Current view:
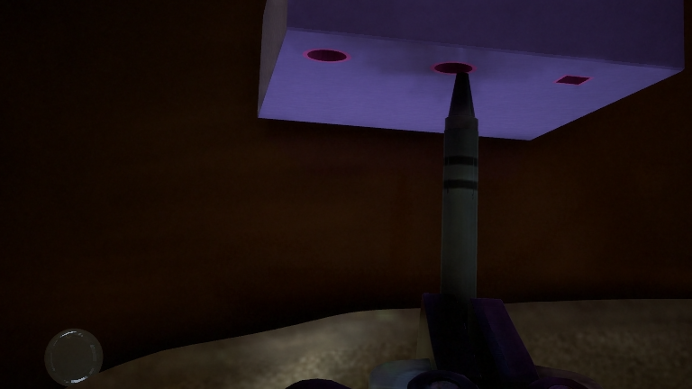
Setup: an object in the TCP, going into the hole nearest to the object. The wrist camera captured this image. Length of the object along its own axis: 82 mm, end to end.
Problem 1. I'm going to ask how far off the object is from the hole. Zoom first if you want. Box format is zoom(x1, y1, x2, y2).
zoom(350, 10, 520, 180)
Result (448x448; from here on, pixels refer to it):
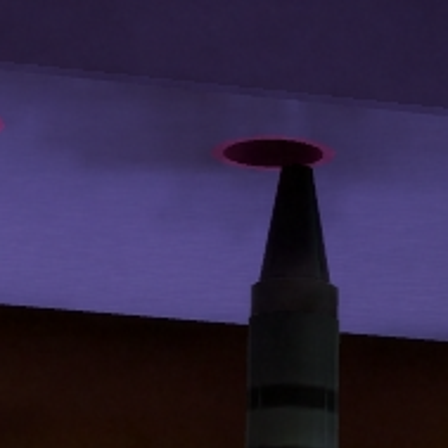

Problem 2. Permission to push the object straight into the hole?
No. Tilt the object's back end 5 deg away from the viewer, pivoting on its leading end. Move the object 2.2 mm to the left and 1.0 mm toward the viewer. Then guide it straight in.
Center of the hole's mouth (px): (273, 154)
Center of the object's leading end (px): (297, 163)
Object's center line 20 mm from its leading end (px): (292, 375)
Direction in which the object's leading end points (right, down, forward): [0.05, -0.97, 0.22]
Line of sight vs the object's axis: 68 deg
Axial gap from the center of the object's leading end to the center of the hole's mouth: 0.6 mm
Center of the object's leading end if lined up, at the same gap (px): (273, 160)
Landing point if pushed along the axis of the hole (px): (297, 157)
